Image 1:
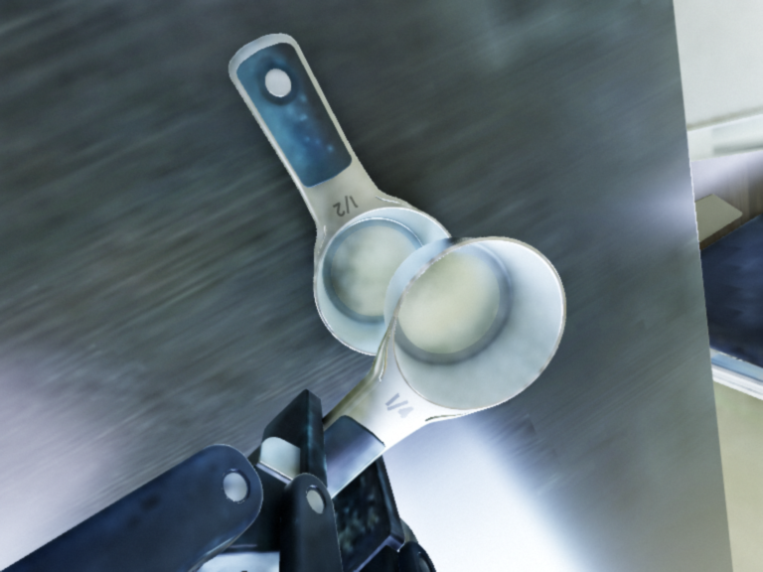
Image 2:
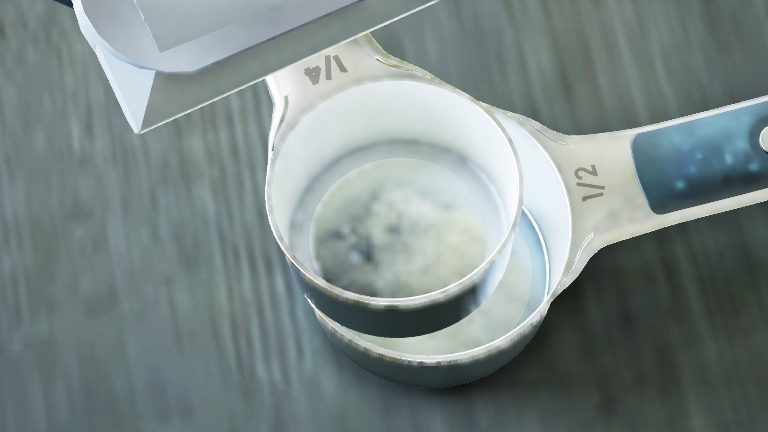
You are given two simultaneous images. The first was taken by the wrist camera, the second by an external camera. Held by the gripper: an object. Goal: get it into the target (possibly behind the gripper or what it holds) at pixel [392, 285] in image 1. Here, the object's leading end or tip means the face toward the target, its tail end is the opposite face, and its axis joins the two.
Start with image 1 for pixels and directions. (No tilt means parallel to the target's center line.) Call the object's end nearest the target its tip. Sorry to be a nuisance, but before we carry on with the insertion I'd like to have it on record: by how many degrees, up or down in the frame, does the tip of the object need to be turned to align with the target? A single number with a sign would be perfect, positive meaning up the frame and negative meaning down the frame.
-2°

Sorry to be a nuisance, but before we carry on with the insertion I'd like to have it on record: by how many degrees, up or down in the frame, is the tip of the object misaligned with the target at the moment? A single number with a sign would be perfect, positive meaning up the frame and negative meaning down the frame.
+2°

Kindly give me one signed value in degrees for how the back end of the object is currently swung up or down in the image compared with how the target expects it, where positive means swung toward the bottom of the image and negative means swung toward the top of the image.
+2°

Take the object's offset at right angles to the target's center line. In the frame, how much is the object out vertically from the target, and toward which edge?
2.9 mm, toward the bottom edge

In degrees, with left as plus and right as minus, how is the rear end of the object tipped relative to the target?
+4°

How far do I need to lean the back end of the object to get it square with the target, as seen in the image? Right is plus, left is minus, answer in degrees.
4°

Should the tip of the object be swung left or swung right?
It should be swung left.

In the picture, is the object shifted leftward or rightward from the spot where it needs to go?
It's shifted rightward.

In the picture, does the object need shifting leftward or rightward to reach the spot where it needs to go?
It needs shifting leftward.

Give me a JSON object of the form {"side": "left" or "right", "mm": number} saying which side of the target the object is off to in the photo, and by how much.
{"side": "right", "mm": 16.0}
